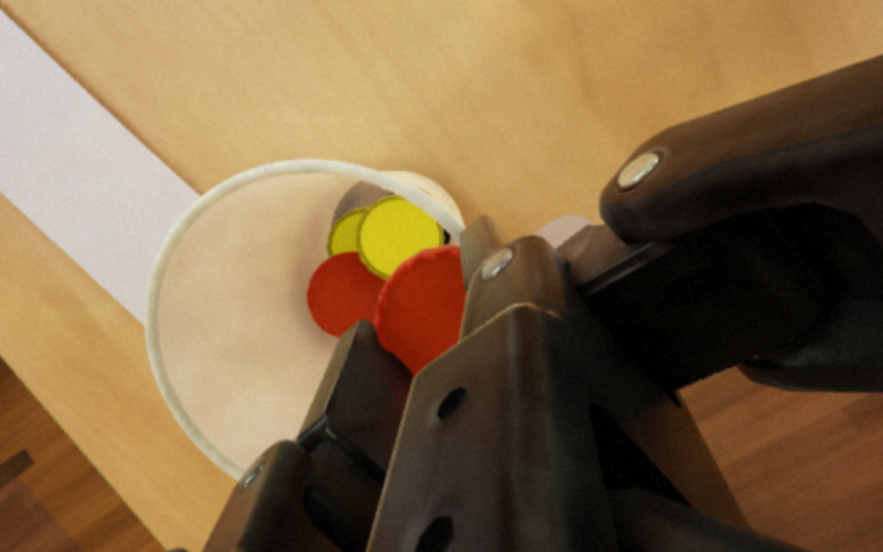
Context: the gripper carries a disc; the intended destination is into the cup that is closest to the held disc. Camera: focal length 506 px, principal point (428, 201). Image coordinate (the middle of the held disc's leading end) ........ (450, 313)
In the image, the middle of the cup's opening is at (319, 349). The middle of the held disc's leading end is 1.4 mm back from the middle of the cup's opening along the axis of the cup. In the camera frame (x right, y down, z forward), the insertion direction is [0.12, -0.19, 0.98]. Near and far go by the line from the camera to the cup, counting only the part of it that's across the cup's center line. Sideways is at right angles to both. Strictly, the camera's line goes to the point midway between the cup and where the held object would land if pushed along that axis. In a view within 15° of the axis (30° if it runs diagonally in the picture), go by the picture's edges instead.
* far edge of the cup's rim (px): (260, 487)
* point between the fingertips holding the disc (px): (443, 308)
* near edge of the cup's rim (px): (389, 189)
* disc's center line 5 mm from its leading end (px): (450, 322)
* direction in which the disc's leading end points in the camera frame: [0.04, -0.17, 0.99]
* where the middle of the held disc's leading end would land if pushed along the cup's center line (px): (450, 310)
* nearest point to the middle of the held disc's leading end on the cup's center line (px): (317, 352)
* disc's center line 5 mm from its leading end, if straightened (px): (448, 323)
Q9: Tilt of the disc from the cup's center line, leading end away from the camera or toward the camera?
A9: away
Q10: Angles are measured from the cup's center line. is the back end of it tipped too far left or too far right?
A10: right
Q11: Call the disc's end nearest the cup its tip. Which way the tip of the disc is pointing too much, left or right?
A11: It points too much to the left.
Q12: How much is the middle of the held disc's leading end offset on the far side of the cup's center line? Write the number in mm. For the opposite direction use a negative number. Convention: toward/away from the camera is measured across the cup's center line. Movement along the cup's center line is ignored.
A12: -22.5
